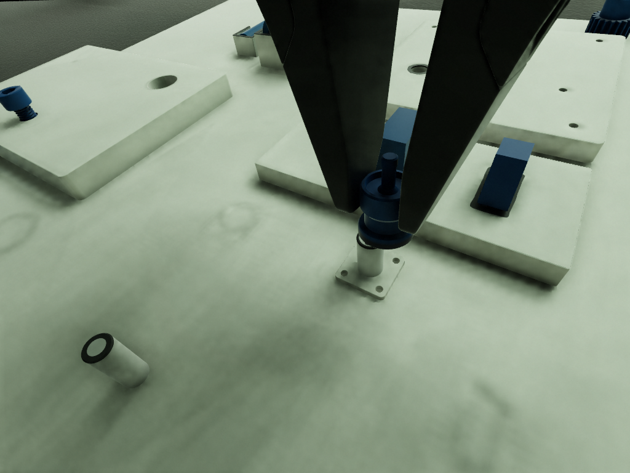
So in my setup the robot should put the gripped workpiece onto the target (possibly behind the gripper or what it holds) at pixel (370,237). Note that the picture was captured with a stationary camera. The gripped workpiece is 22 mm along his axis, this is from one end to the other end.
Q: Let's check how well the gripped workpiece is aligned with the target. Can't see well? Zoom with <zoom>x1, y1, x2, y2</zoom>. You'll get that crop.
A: <zoom>260, 110, 470, 320</zoom>
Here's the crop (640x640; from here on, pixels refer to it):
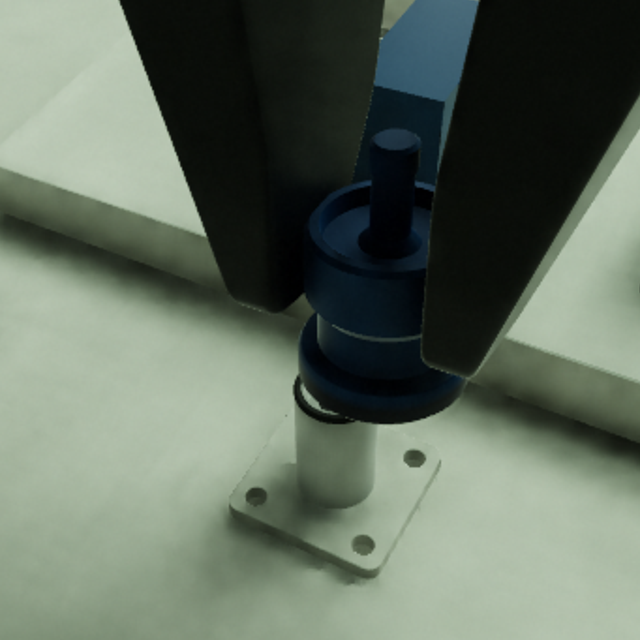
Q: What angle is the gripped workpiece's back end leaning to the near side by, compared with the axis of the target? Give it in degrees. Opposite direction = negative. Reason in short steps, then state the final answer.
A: If it were straight, the gripped workpiece would be seen about 42° from end-on
It's seen about 48° from end-on
Its back end leans 48 - 42 = 6° to the far side, so its leading end points to the near side
So: -6
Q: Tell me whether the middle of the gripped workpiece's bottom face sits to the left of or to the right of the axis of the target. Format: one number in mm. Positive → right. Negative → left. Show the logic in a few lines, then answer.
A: Leading end at (382, 369), target at (337, 386)
Gap along the axis ≈ 8.6 mm
Pushed straight on, it lands at (378, 431)
Its miss has a component of 42.8 px right
Scale that way ≈ 10.82 px/mm
Offset = 42.8 / 10.82 = 4.0 mm
So: +4.0
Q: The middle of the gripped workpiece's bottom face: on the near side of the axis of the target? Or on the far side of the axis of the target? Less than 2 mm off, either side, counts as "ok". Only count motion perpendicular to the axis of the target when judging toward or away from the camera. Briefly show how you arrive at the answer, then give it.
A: Leading end at (382, 369), target at (337, 386)
Gap along the axis ≈ 8.6 mm
Pushed straight on, it lands at (378, 431)
Its miss has a component of 42.6 px to the near side
Scale that way ≈ 8.19 px/mm
Offset = 42.6 / 8.19 = 5.2 mm
So: Near side
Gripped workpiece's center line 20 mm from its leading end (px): (393, 165)
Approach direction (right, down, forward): [0.11, 0.65, 0.75]
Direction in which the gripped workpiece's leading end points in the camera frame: [0.10, 0.73, 0.67]
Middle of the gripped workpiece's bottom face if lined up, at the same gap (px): (338, 324)
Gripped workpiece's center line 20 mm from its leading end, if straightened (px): (395, 182)
